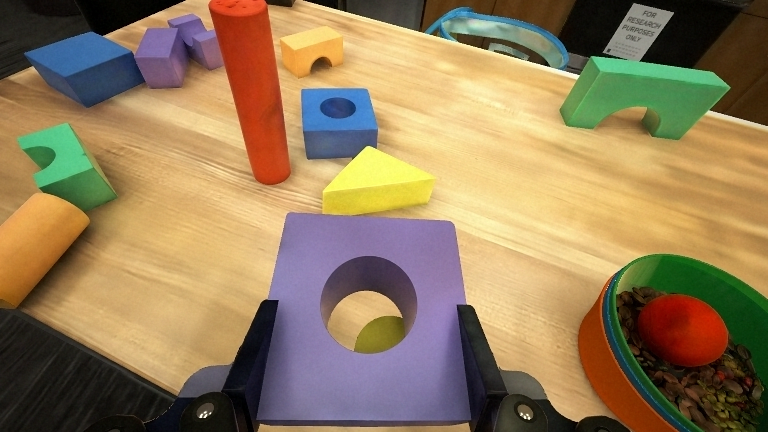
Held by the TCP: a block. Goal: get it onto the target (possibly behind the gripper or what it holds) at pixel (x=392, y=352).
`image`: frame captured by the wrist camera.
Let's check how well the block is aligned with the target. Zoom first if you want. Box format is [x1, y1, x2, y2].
[210, 112, 530, 432]
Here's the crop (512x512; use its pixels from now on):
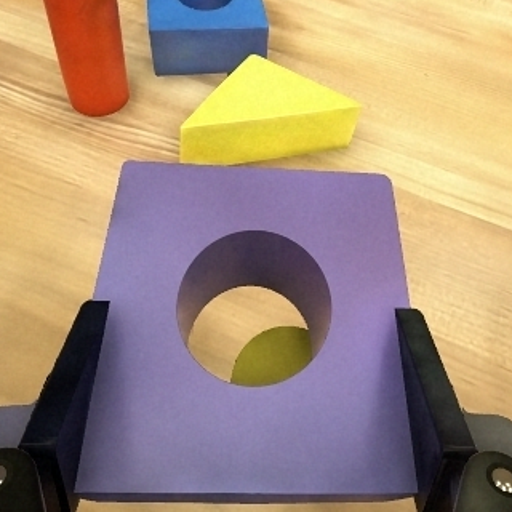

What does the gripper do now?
Swing the block's back end 3° away from the camera, pivoting on its bottom. Move the block 15.1 mm right and 2.2 mm toward the camera. Then push it straight on.
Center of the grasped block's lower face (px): [249, 347]
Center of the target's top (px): [291, 384]
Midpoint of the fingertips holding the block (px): [253, 314]
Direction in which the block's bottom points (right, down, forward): [-0.08, 0.56, 0.82]
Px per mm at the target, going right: 3.2
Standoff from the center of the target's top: 16.4 mm
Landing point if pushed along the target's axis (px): [247, 365]
